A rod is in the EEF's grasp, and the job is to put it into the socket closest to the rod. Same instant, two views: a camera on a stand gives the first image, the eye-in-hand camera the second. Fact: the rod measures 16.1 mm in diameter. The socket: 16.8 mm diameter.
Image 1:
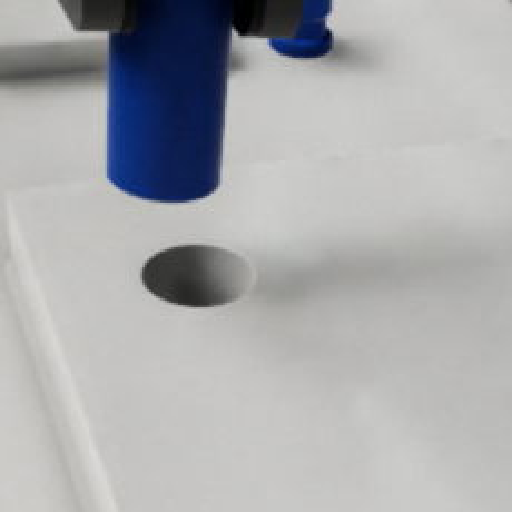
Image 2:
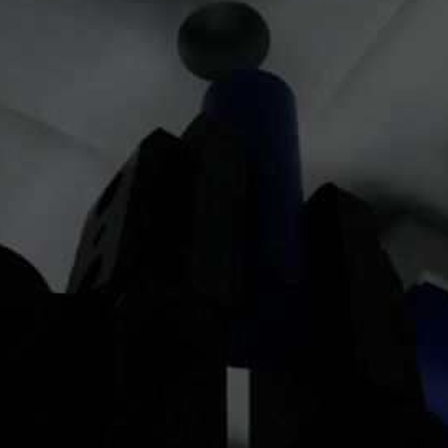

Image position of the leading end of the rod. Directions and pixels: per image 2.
(249, 108)
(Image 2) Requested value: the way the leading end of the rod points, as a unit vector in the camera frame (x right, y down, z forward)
[-0.03, -0.45, 0.89]
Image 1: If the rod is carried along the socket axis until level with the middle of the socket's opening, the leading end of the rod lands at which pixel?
(166, 273)
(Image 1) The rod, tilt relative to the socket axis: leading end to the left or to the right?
Left
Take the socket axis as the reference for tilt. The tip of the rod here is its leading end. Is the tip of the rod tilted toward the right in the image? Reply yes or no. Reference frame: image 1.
no
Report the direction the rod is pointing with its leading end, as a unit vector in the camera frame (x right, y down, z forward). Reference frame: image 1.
[-0.18, 0.80, 0.57]
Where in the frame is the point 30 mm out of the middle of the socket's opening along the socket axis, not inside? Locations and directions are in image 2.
(238, 136)
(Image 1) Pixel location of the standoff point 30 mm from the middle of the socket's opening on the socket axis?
(196, 94)
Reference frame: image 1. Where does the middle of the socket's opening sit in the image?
(198, 274)
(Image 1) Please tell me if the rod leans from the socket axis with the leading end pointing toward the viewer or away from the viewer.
Toward
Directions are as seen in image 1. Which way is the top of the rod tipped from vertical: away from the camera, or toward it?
away
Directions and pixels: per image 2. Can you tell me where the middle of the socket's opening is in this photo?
(223, 42)
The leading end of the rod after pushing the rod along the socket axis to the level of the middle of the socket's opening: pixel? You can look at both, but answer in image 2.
(240, 59)
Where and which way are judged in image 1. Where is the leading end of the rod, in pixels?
(163, 178)
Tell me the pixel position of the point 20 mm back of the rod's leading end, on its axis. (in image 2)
(248, 180)
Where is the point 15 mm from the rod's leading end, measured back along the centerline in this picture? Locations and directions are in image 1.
(168, 79)
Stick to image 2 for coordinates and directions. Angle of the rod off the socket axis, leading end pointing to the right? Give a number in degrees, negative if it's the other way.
6
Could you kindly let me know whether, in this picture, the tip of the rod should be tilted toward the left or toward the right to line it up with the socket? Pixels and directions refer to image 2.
The tip should be tilted toward the left.
